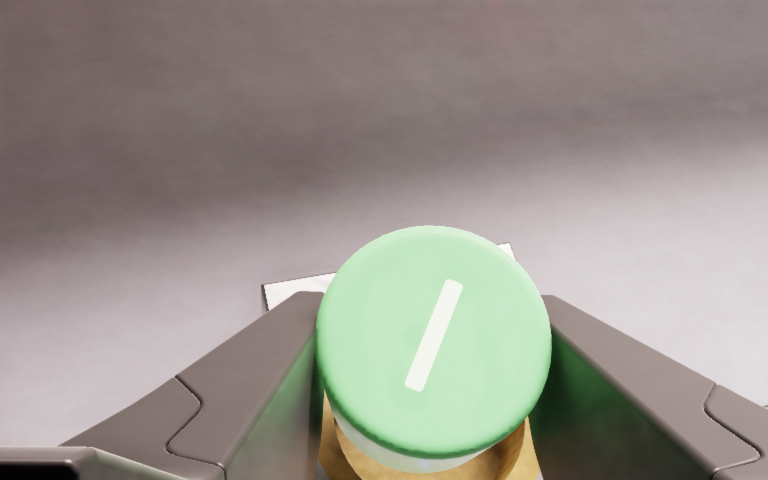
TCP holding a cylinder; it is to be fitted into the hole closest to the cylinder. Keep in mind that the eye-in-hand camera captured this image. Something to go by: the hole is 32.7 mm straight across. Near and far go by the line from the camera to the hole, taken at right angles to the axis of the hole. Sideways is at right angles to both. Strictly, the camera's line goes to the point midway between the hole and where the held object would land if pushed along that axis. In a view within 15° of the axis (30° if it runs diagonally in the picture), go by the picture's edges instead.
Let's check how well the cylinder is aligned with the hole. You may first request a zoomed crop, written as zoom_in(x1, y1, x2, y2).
zoom_in(150, 60, 570, 480)
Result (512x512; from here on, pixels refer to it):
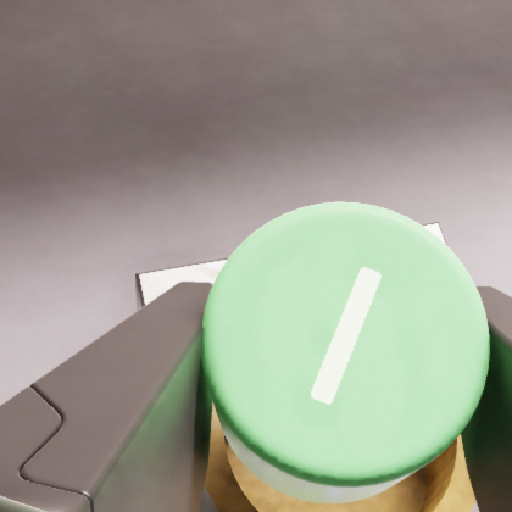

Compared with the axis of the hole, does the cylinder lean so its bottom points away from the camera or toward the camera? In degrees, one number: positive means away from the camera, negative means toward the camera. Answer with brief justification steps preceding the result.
If it were straight, the cylinder would be seen about 23° from end-on
It's seen about 11° from end-on
Its upper end leans 23 - 11 = 12° toward the camera, so its bottom points away from the camera
=> 12

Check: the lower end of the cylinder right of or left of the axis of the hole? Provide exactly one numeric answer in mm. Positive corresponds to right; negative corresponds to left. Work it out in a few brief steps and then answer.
Bottom at (328, 386), hole at (341, 428)
Gap along the axis ≈ 15.4 mm
Pushed straight in, it lands at (311, 425)
Its miss has a component of 28.7 px left
Scale that way ≈ 7.28 px/mm
Offset = 28.7 / 7.28 = 3.9 mm
=> -3.9

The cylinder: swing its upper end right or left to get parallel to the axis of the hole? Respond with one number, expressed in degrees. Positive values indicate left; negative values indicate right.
0
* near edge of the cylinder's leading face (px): (276, 491)
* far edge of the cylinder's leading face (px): (376, 288)
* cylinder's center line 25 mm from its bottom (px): (343, 341)
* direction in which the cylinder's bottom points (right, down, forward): [-0.02, 0.34, 0.94]
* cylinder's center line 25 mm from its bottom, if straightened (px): (367, 298)
